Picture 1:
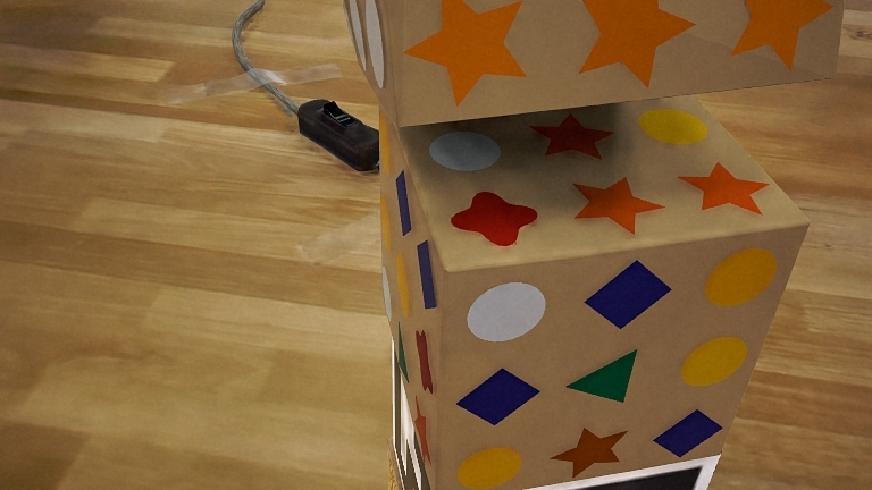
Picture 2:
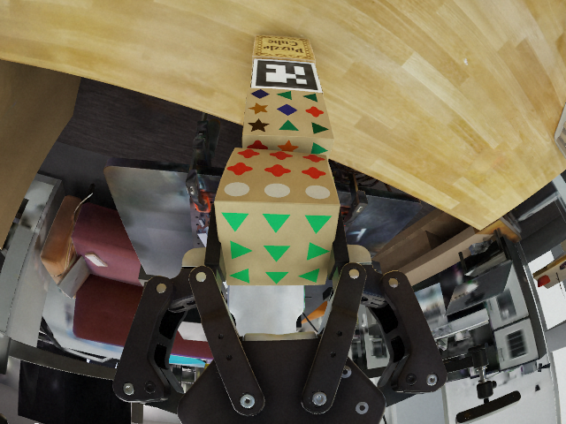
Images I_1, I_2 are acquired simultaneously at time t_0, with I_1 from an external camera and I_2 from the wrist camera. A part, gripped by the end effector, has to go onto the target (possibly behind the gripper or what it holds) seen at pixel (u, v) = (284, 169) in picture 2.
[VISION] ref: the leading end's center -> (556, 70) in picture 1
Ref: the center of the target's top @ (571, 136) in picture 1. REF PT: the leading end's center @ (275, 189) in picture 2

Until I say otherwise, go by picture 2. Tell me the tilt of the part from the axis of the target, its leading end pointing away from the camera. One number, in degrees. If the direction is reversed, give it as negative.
19

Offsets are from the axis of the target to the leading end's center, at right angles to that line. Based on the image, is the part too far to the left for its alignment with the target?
Yes

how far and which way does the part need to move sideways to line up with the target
6.3 mm right

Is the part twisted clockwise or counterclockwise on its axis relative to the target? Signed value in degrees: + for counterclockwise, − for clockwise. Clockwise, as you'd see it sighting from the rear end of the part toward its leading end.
-1

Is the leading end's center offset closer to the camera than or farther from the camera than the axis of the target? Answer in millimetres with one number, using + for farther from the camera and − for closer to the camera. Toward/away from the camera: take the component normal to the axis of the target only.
3.3

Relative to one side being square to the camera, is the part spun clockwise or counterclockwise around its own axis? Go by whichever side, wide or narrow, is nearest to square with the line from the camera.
clockwise
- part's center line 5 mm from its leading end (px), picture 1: (555, 37)
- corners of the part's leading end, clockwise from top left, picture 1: (350, 64), (652, 33), (847, 80), (398, 132)
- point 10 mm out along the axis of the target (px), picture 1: (579, 83)
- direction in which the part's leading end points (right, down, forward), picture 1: [0.07, 0.93, 0.36]
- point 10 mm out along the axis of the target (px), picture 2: (285, 180)
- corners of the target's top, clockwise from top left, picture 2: (241, 135), (335, 140), (317, 196), (242, 194)
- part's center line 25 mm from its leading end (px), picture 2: (276, 212)
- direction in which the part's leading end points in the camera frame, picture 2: [-0.04, -0.59, 0.81]
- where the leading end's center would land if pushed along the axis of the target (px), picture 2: (275, 173)
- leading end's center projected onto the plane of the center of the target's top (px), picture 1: (545, 153)

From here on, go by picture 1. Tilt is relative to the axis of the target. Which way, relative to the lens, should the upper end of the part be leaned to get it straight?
Toward the lens

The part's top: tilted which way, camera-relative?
Away from the camera.
